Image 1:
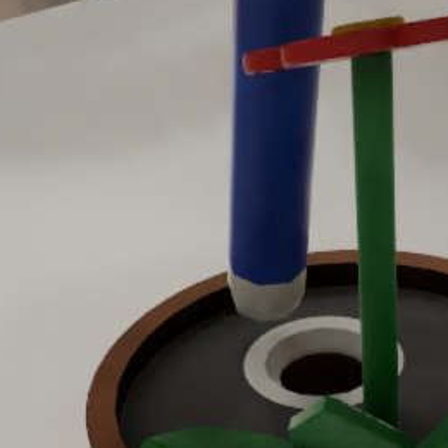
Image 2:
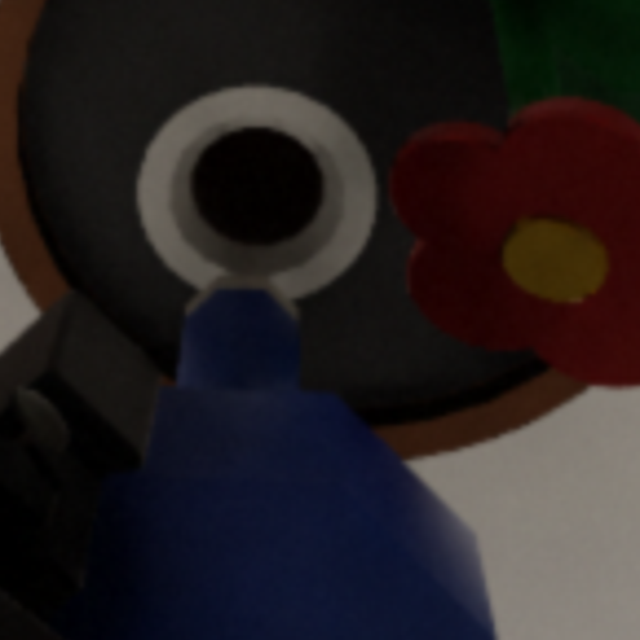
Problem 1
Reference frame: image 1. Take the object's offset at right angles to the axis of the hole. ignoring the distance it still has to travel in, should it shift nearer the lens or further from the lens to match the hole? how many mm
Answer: nearer the lens, 6.3 mm

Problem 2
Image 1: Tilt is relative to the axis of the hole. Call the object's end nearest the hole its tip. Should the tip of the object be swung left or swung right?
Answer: It should be swung right.

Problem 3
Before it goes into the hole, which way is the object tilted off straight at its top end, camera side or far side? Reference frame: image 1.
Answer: Camera side

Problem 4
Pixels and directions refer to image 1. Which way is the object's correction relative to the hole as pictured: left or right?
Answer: Right

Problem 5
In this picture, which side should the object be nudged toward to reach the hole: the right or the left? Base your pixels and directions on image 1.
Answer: It should be nudged toward the right.
